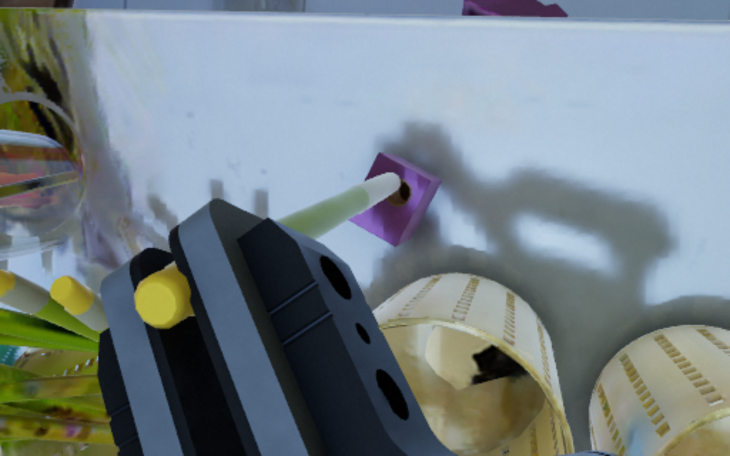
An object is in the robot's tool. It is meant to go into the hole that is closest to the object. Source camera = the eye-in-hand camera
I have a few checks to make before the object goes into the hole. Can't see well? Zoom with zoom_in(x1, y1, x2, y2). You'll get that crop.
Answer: zoom_in(310, 100, 460, 250)
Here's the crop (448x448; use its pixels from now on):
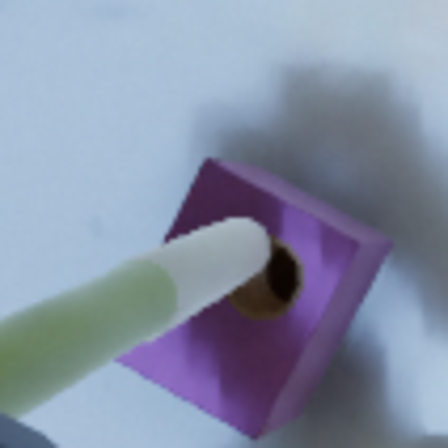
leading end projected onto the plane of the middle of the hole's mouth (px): (254, 246)
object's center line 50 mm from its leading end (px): (164, 287)
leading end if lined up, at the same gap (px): (251, 278)
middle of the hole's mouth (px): (263, 277)
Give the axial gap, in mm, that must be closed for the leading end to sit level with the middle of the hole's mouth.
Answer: Can't tell exactly when looking along the axis: about 0 to 16 mm. A side view would settle it.
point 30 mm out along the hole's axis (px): (216, 283)
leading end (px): (242, 246)
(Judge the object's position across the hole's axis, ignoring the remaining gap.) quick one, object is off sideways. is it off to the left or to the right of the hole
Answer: to the left
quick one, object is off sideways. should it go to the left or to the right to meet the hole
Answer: to the right
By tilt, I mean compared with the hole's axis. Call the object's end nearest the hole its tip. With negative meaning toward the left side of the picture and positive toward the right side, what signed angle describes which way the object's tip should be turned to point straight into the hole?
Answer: +2°
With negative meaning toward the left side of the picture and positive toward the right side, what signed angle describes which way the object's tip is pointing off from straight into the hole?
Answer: -2°
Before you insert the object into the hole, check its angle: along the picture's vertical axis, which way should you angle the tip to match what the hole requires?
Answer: Down
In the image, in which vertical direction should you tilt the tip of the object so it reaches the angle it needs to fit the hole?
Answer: Down
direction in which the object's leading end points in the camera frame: [0.19, -0.14, 0.97]
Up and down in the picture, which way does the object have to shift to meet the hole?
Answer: Down
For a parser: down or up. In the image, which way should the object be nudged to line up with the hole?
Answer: down
